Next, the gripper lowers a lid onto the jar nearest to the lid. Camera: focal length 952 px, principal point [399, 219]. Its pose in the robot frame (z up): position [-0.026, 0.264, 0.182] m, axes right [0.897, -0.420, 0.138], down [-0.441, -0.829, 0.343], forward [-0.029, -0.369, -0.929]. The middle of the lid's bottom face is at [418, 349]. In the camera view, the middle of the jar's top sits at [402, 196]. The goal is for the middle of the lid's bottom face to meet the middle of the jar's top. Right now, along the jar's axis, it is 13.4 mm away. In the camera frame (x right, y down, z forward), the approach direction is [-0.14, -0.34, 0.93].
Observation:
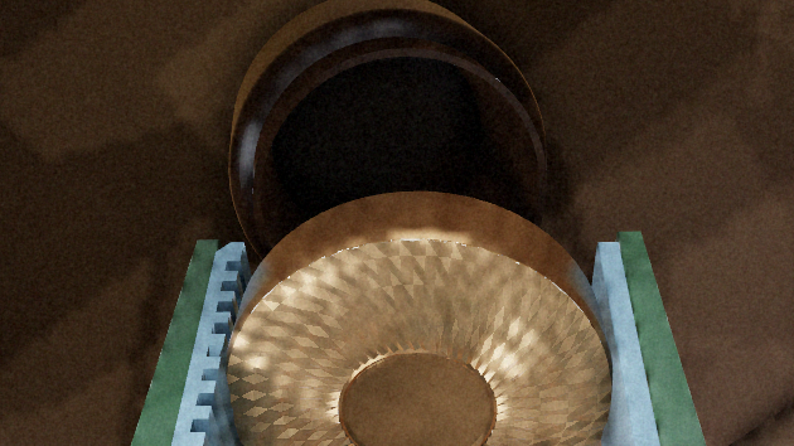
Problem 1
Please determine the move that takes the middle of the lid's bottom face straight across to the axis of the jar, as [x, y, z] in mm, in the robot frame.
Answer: [7.9, 18.1, 0.0]
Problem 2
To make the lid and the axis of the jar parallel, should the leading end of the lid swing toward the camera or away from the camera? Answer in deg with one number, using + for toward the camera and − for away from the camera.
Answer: -7
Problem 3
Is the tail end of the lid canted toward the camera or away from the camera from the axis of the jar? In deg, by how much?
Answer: away, 7 deg
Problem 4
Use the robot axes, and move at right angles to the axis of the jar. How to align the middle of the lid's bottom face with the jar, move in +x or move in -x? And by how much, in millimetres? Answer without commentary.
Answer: +x, 8 mm
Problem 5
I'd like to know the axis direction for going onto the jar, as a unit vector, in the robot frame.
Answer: [0.00, 0.00, -1.00]
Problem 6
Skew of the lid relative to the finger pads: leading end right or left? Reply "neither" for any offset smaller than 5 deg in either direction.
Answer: neither
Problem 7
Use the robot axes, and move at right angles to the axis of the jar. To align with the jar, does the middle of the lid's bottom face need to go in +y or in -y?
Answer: +y
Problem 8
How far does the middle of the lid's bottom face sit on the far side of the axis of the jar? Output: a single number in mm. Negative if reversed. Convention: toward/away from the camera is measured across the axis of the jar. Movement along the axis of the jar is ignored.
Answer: 19
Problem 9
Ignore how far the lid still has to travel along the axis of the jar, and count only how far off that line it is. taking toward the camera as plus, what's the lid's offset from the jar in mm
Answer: -19 mm
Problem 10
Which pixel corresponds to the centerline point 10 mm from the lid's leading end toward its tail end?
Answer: [417, 393]
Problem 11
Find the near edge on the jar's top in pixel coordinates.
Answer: [351, 56]
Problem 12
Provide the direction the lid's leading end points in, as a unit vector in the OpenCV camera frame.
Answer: [0.03, -0.51, 0.86]
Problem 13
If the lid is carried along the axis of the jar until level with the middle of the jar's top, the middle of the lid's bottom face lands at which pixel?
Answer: [405, 310]
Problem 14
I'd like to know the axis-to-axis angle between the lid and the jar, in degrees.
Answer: 14 deg
